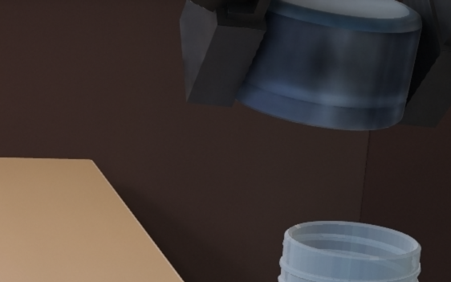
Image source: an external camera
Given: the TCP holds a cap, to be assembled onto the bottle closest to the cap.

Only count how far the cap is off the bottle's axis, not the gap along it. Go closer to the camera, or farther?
Farther.
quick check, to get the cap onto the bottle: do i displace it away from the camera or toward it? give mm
away from the camera, 6.8 mm
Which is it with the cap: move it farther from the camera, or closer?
Move it farther from the camera, 6.8 mm.
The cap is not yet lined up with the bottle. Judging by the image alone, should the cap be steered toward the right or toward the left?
Toward the right
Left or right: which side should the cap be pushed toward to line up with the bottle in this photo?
right
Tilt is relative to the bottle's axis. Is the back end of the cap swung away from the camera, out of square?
No
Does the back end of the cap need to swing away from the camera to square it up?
Yes
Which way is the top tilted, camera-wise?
Toward the camera.
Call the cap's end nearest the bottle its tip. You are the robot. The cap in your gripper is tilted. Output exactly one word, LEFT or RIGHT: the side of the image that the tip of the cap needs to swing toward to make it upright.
RIGHT
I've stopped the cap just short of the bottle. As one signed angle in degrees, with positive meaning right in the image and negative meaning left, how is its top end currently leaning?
5.9°
